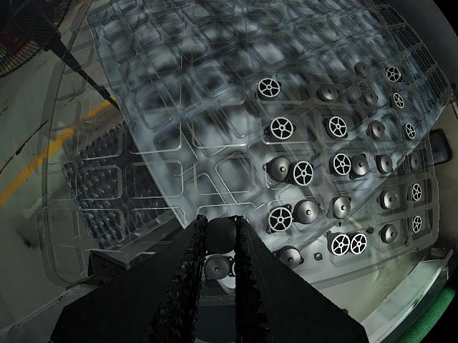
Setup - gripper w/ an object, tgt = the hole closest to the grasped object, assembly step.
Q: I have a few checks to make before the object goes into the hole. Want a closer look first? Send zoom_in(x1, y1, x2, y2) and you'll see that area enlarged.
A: zoom_in(170, 160, 320, 310)
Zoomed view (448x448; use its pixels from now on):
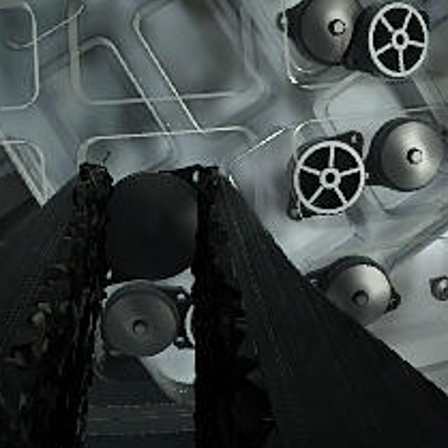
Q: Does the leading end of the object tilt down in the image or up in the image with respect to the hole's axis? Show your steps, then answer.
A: Leading end at (152, 224)
10 mm back along its center line: (152, 228)
If it were straight, that would be at (151, 237)
The difference has a component of 9.0 px up in the image
At about 6.12 px/mm, that's 9.0 / 6.12 = 1.5 mm
Its rear end leans asin(1.5 / 10) = 9° that way, so its leading end points down in the image
So: down
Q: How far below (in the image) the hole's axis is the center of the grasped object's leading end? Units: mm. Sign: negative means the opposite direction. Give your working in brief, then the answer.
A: Leading end at (152, 224), hole at (171, 189)
Gap along the axis ≈ 31.2 mm
Pushed straight in, it lands at (153, 197)
Its miss has a component of 7.3 px down in the image
Scale that way ≈ 4.37 px/mm
Offset = 7.3 / 4.37 = 1.7 mm
So: 1.7
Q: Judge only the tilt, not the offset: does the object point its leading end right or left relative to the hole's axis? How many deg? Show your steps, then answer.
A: Leading end at (152, 224)
10 mm back along its center line: (152, 228)
If it were straight, that would be at (151, 237)
The difference has a component of 0.5 px right
At about 6.41 px/mm, that's 0.5 / 6.41 = 0.1 mm
Its rear end leans asin(0.1 / 10) = 1° that way, so its leading end points left
So: 1 degree left
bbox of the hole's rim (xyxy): [73, 123, 268, 252]
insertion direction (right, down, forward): [-0.03, 0.11, 0.99]
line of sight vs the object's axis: 3 degrees
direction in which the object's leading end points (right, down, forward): [-0.04, 0.26, 0.97]
